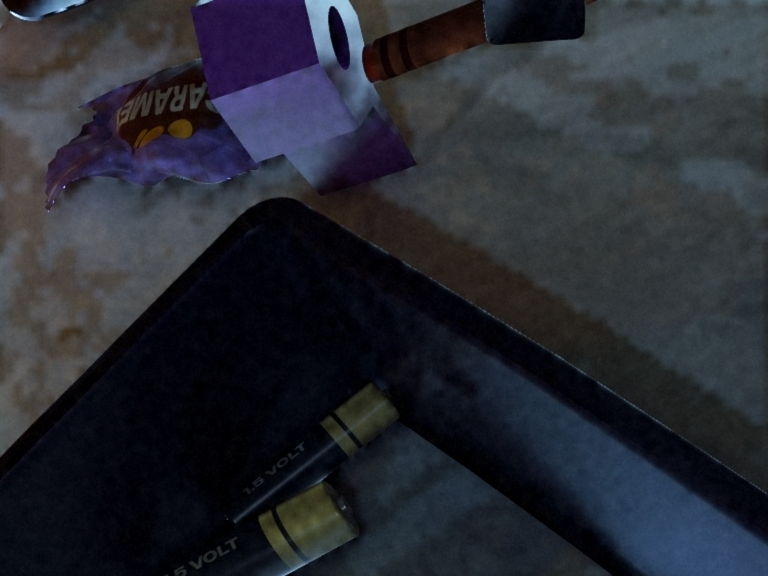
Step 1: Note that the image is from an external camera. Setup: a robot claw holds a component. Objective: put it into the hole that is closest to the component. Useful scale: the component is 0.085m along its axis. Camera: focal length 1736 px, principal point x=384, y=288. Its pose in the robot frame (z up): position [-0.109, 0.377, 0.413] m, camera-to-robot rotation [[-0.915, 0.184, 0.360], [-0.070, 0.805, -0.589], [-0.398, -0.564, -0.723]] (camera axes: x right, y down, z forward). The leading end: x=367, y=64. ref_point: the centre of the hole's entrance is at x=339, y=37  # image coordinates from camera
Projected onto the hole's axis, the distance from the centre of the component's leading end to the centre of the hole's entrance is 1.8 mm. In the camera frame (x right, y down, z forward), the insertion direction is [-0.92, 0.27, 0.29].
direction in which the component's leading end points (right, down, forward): [-0.89, 0.30, 0.35]
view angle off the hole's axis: 74 degrees
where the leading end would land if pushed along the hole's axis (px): x=360, y=67
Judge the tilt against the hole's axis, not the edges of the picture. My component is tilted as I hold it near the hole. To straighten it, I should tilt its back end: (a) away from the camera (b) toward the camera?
a
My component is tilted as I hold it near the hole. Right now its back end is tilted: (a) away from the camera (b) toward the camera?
b
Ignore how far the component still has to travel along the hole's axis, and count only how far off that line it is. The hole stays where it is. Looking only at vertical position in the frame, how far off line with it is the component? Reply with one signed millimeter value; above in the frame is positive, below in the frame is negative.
-8 mm
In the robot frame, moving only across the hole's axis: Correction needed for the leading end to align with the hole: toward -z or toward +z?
+z
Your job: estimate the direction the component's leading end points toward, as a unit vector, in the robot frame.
[0.99, 0.10, -0.06]
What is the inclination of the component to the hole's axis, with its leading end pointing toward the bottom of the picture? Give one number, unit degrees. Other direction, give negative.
2
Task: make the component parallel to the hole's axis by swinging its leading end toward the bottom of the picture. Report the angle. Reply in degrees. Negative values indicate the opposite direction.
-2
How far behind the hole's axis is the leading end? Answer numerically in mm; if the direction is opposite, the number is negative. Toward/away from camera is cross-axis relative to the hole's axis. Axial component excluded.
9
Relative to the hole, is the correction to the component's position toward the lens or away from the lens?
Toward the lens
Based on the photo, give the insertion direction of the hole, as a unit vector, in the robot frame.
[0.99, 0.11, 0.00]
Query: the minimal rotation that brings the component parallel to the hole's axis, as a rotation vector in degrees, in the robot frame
[0, -4, 1]
